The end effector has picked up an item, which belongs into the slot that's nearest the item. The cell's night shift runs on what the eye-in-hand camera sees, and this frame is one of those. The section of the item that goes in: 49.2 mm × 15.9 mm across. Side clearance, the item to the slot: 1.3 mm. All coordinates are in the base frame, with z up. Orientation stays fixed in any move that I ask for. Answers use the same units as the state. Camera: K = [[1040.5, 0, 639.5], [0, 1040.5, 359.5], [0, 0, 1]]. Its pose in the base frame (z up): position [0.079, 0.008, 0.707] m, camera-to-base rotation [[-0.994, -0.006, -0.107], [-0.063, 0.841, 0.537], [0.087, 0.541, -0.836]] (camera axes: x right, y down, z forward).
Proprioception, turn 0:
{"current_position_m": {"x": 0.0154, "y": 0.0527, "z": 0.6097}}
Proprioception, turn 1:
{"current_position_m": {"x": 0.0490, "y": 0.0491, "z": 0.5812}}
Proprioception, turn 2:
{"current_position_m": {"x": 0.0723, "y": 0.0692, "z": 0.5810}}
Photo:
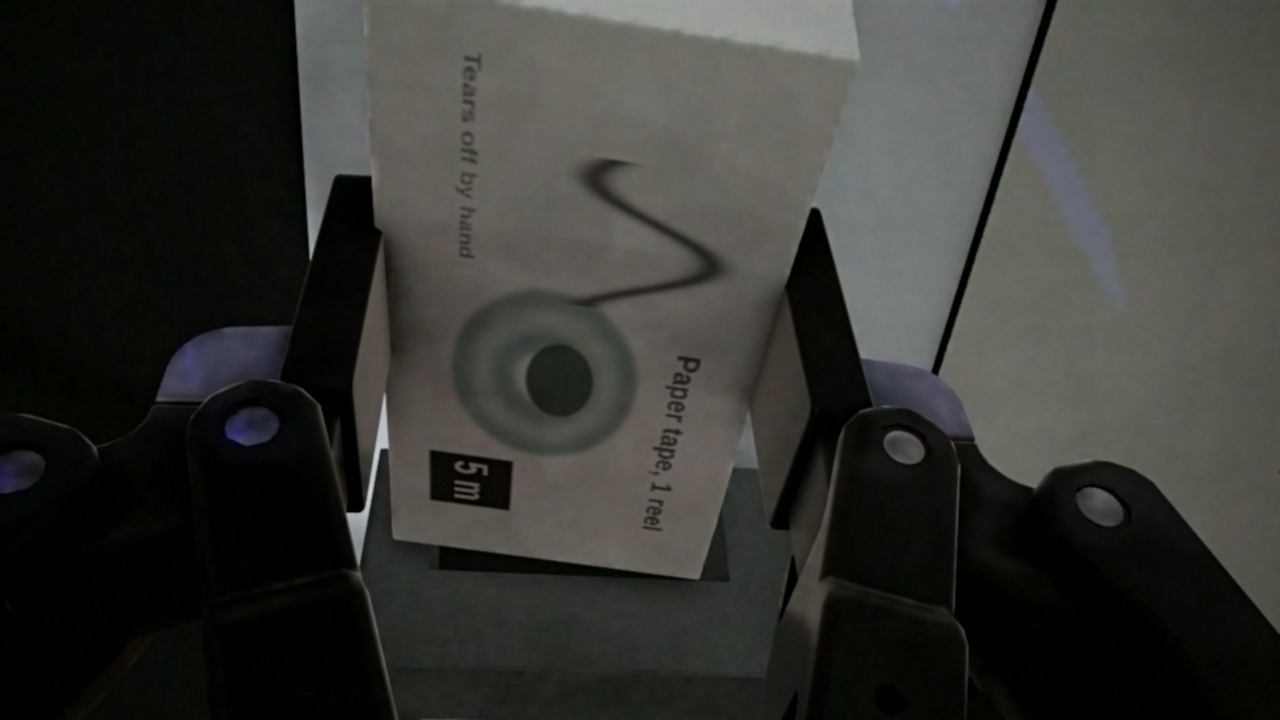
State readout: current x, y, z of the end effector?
{"x": 0.0723, "y": 0.0692, "z": 0.5810}
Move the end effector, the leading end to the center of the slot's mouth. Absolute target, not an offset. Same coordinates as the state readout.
{"x": 0.0669, "y": 0.0796, "z": 0.5723}
